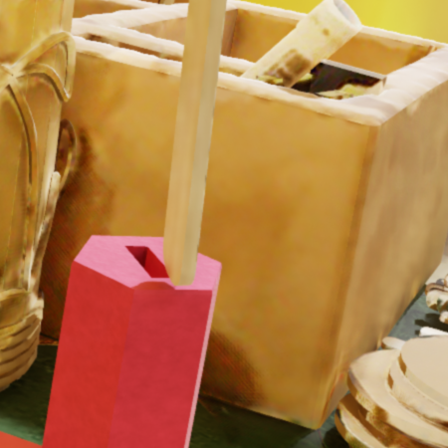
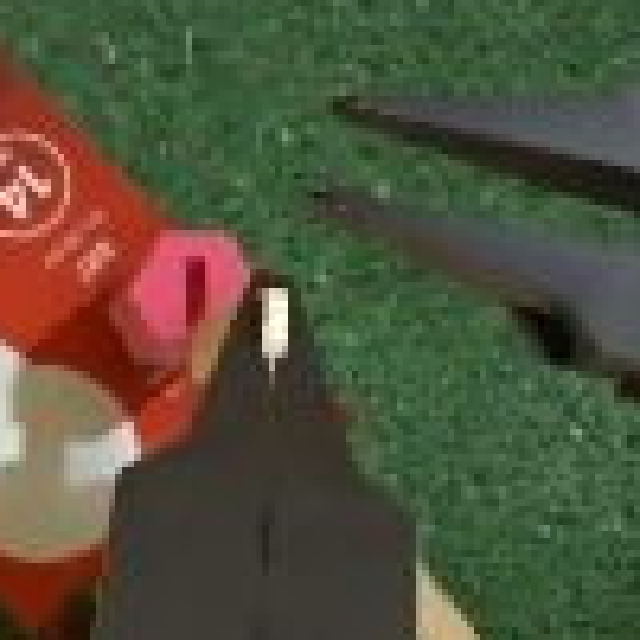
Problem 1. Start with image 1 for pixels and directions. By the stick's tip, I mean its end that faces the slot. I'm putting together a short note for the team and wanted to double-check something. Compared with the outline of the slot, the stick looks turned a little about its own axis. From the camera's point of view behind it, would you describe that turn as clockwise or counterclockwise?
Clockwise
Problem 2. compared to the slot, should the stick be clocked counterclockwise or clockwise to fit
counterclockwise
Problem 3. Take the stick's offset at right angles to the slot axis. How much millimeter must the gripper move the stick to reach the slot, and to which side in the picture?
4.1 mm to the left
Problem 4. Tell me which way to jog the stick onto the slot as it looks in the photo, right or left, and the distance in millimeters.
Left, 4.1 millimeters
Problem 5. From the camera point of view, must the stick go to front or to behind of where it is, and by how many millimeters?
To behind, 9.0 mm
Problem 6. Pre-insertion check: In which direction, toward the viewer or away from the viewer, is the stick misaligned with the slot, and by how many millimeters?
Toward the viewer, 9.0 mm
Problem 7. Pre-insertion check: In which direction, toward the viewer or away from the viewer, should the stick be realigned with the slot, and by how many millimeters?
Away from the viewer, 9.0 mm
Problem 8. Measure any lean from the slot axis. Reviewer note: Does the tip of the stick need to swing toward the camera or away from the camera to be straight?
The tip needs to swing 5° toward the camera.
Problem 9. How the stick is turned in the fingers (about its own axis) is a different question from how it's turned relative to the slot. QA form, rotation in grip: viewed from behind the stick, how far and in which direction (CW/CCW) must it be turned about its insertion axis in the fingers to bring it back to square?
3° CW
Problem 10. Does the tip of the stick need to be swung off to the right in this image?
No.
